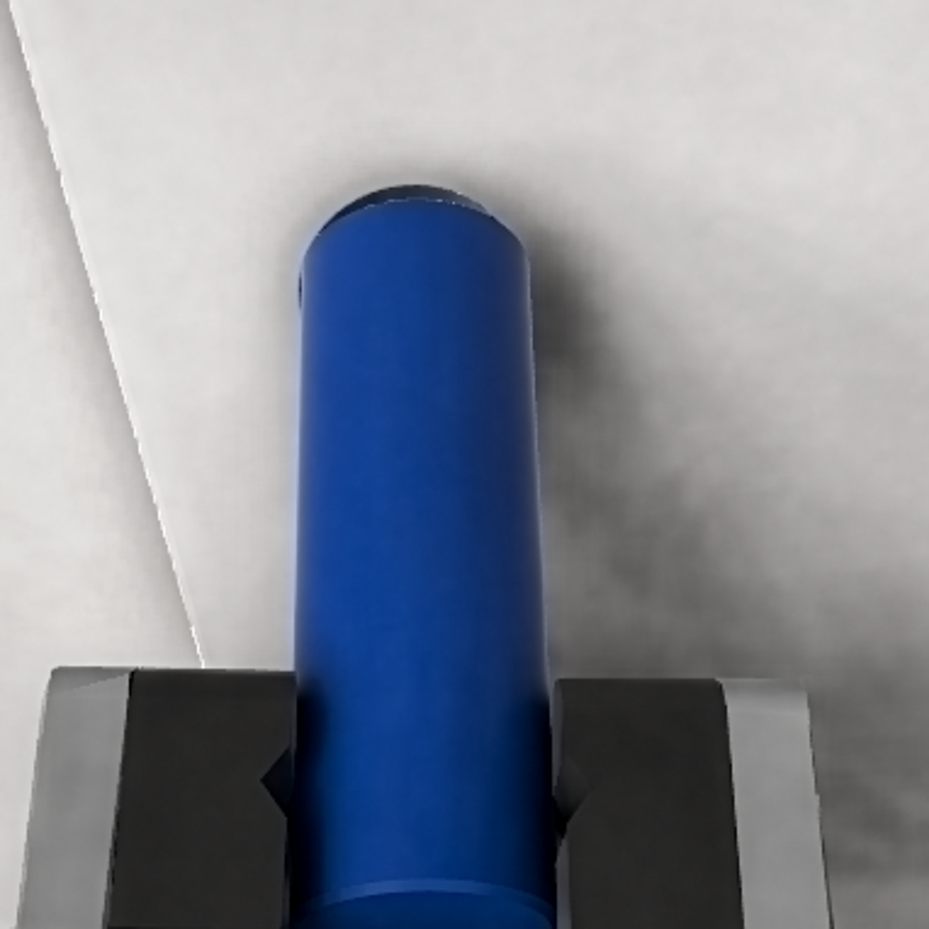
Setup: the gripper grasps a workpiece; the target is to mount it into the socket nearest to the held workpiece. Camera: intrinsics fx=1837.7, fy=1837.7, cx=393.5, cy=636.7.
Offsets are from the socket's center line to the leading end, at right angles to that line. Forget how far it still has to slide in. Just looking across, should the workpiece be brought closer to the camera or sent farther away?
farther away

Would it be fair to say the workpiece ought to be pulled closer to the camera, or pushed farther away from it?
pushed

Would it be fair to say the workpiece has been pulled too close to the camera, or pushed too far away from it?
pulled

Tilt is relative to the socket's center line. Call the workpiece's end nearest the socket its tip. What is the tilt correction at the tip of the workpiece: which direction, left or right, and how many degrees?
Left, 5°

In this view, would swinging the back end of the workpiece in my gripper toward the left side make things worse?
Yes

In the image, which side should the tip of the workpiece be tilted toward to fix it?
Left

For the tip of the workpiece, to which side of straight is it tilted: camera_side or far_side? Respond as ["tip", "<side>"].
["tip", "camera_side"]

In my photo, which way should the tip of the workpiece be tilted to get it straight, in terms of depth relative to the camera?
Away from the camera
